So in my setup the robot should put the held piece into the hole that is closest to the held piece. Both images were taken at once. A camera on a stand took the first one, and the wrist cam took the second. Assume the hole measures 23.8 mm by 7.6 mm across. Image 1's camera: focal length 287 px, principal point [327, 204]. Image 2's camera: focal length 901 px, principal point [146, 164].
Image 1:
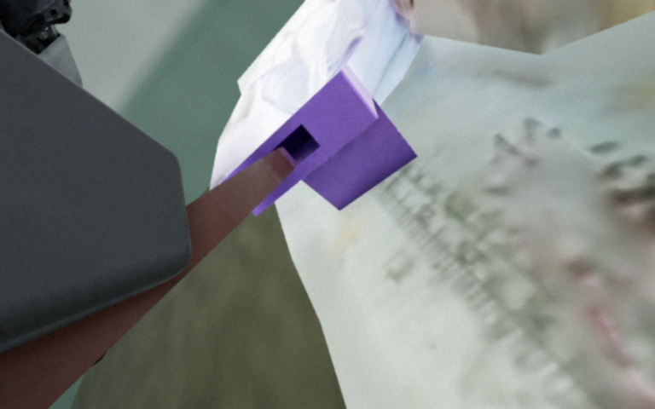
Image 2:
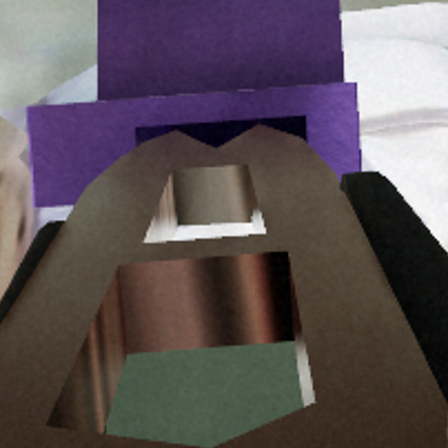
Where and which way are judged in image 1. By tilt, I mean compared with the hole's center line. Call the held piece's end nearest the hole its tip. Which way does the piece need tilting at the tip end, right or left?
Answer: Left
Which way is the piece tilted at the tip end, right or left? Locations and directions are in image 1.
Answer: Right
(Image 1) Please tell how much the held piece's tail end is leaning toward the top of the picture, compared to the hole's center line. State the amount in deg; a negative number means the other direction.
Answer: +2
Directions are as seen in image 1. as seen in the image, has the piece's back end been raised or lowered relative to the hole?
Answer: it's been raised.
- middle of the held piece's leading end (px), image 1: [277, 167]
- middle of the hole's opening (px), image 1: [279, 162]
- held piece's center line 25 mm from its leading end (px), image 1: [227, 207]
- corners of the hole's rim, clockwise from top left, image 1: [242, 177], [301, 123], [320, 145], [261, 195]
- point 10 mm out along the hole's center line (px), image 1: [270, 175]
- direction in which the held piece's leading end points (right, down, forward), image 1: [0.23, -0.43, 0.87]
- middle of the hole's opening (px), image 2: [220, 148]
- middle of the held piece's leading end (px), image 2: [218, 148]
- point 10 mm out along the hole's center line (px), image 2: [212, 151]
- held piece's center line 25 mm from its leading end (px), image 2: [215, 181]
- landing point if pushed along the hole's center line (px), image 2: [220, 147]
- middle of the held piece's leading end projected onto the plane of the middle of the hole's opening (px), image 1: [280, 162]
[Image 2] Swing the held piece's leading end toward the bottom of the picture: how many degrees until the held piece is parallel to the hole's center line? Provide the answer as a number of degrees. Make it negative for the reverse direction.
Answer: +6
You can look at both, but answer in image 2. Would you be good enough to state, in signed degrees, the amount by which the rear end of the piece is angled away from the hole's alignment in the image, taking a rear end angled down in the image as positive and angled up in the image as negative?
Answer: +6°
